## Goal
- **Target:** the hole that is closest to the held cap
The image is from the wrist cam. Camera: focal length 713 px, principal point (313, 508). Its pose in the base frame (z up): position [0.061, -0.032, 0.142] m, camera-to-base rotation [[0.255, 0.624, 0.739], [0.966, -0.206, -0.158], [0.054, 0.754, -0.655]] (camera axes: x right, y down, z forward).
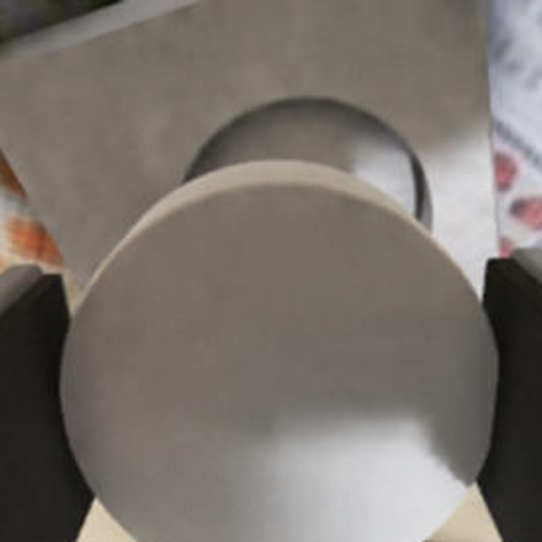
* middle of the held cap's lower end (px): (281, 363)
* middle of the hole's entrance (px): (305, 235)
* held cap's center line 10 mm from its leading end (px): (282, 390)
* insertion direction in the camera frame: [-0.05, -0.75, 0.65]
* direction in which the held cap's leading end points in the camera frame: [-0.05, -0.53, 0.85]
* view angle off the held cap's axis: 20 deg
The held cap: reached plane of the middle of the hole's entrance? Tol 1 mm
no
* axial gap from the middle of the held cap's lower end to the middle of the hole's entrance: 61 mm
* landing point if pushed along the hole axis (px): (274, 171)
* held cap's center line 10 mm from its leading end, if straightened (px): (283, 410)
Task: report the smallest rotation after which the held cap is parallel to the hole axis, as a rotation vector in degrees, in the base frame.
[4, 17, 0]
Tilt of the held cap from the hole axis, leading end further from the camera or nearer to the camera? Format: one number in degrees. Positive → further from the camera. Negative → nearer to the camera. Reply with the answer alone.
+17
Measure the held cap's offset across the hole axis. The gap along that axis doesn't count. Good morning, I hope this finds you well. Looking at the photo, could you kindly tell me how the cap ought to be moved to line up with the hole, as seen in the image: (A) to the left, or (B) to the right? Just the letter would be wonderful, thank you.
B
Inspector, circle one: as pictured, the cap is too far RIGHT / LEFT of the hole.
Left
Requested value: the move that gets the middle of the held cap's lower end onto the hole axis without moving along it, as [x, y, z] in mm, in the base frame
[14.7, 2.4, 0.0]
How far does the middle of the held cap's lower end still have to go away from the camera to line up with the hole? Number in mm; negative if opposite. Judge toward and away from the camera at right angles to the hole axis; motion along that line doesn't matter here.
+14
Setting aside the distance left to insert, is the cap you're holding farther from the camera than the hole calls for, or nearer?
Nearer
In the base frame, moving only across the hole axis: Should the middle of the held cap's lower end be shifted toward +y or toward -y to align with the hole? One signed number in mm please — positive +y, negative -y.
+2
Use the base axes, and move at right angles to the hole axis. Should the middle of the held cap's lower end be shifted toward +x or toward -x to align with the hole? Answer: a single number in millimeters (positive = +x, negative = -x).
+15
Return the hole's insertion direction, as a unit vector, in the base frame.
[0.00, 0.00, -1.00]
